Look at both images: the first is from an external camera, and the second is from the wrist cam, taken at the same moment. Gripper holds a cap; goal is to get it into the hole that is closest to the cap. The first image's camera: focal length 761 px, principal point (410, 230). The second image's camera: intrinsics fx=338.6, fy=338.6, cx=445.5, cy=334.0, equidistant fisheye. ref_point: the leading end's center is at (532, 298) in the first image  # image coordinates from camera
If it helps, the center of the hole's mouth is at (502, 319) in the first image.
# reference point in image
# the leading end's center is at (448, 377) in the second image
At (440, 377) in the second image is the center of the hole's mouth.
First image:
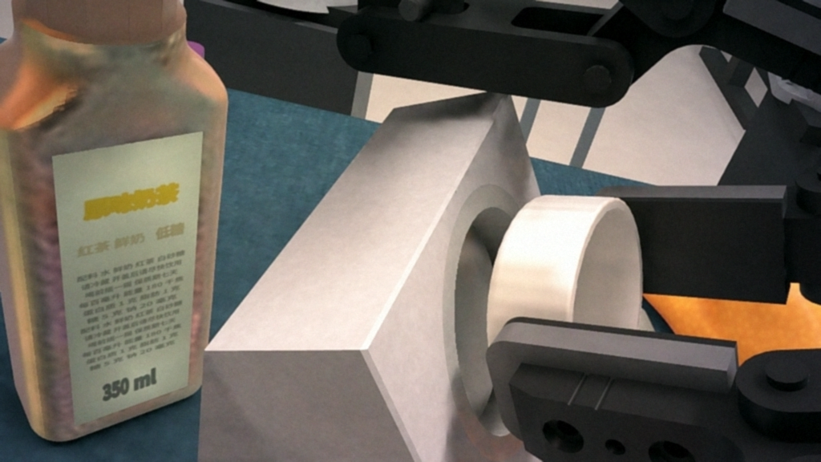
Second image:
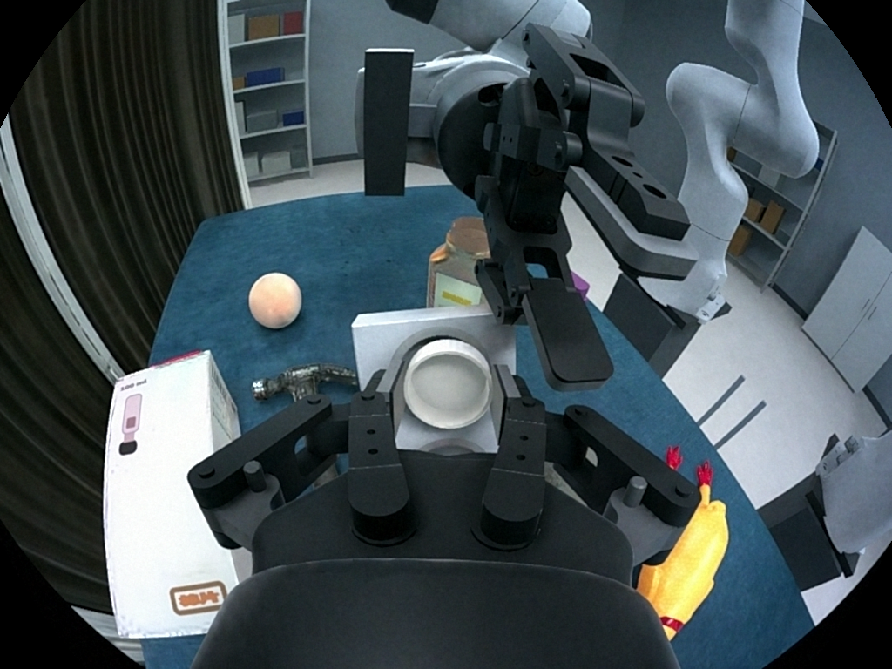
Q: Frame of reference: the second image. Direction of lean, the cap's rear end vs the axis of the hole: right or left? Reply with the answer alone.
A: Left
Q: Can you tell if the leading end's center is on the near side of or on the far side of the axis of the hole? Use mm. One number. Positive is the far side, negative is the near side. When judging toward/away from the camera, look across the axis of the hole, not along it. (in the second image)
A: -1.4
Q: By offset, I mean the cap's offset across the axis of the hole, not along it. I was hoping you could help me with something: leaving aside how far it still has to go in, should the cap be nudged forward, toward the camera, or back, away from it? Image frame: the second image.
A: back
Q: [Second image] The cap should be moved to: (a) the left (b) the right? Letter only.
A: a
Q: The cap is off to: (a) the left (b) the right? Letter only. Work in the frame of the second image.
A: b
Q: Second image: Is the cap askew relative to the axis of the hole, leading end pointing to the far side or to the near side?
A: Near side
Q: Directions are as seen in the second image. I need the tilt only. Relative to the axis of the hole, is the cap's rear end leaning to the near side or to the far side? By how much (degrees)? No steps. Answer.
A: Far side, 1.8 degrees
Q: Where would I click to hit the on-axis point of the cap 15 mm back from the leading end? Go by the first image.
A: (607, 308)
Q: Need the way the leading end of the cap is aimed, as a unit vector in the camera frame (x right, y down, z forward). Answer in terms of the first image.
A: [-0.83, -0.08, 0.55]
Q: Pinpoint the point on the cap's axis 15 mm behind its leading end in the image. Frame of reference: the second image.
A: (448, 391)
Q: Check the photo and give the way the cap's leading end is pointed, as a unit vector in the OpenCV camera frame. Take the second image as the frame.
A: [0.03, -0.32, 0.95]
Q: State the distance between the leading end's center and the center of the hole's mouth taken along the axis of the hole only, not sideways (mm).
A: 5.9 mm
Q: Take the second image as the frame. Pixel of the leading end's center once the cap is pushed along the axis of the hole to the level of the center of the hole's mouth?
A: (447, 372)
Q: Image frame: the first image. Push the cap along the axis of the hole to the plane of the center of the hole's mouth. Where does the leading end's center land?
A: (503, 299)
